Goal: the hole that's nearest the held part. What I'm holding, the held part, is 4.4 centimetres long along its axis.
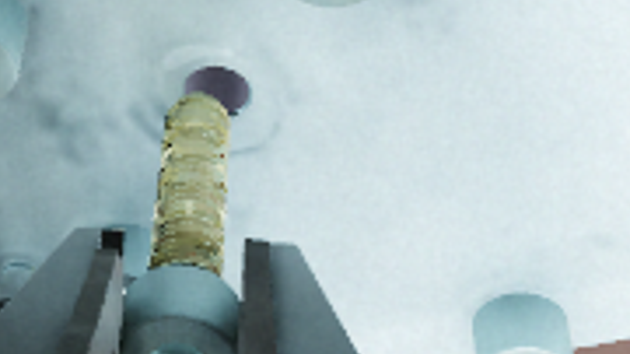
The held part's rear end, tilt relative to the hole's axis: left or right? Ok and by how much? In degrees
0°
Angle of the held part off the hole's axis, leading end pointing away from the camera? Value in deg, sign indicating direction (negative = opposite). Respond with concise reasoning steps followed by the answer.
Leading end at (196, 114)
30 mm back along its center line: (183, 277)
If it were straight, that would be at (180, 317)
The difference has a component of 36.0 px towards the camera
At about 6.2 px/mm, that's 36.0 / 6.2 = 5.8 mm
Its rear end leans asin(5.8 / 30) = 11° that way, so its leading end points away from the camera
=> 11
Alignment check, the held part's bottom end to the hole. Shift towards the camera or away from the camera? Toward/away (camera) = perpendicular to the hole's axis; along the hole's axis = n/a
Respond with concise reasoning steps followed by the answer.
Leading end at (196, 114), hole at (216, 92)
Gap along the axis ≈ 2.4 mm
Pushed straight in, it lands at (198, 100)
Its miss has a component of 9.4 px away from the camera
Scale that way ≈ 5.96 px/mm
Offset = 9.4 / 5.96 = 1.6 mm
=> Towards
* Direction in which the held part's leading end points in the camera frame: [0.08, -0.42, 0.91]
